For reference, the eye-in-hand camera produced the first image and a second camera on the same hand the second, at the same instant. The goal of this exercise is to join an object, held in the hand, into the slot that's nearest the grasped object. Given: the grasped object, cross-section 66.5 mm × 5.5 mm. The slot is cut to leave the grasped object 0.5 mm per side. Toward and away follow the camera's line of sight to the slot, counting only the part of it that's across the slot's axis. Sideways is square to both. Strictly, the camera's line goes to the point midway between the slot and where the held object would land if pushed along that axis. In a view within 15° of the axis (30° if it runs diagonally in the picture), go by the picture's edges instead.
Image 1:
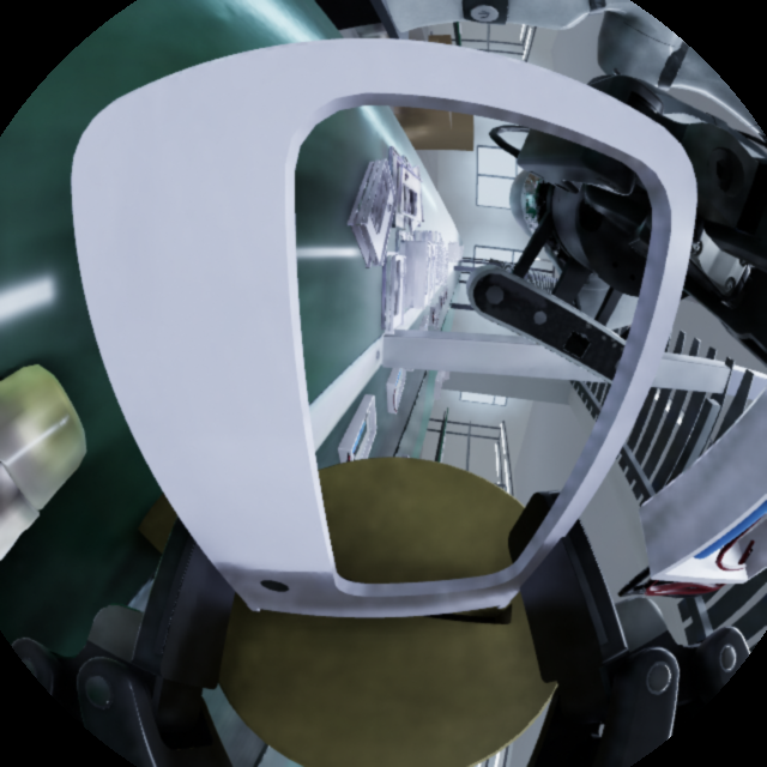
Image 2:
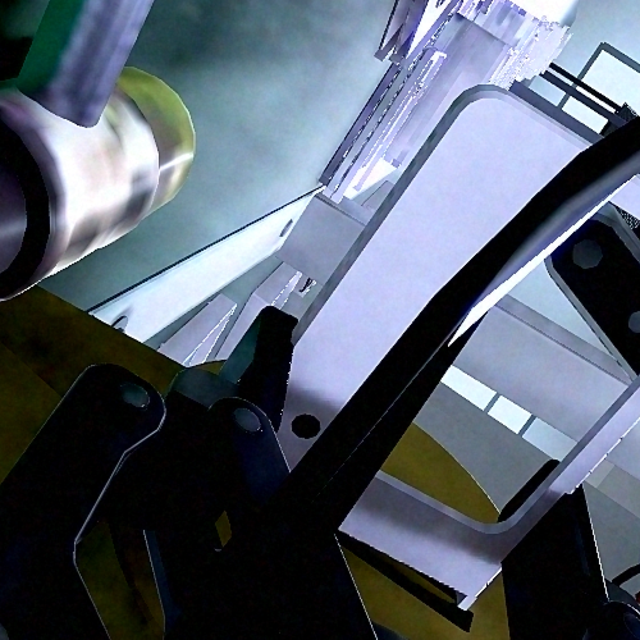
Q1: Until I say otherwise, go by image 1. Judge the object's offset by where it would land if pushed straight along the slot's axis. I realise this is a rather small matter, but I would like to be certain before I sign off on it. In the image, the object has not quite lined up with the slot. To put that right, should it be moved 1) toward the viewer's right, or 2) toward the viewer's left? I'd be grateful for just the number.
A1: 1
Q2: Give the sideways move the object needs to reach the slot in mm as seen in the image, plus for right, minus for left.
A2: +2 mm
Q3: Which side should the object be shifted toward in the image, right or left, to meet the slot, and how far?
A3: Right, 2 mm
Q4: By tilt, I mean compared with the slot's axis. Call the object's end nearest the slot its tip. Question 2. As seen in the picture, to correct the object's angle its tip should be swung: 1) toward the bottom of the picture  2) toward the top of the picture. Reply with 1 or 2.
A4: 2
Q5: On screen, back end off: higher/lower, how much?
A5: Higher, 4°
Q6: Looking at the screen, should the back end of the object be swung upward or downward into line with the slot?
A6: downward
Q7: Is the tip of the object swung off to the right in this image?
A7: No.
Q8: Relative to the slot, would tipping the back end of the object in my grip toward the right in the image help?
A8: No
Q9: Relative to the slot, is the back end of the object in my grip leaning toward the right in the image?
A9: Yes
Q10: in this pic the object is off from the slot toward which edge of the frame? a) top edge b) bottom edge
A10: b
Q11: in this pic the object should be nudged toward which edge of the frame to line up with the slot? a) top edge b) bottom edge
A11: a
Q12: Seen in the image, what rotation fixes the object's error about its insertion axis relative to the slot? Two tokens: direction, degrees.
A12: clockwise 16
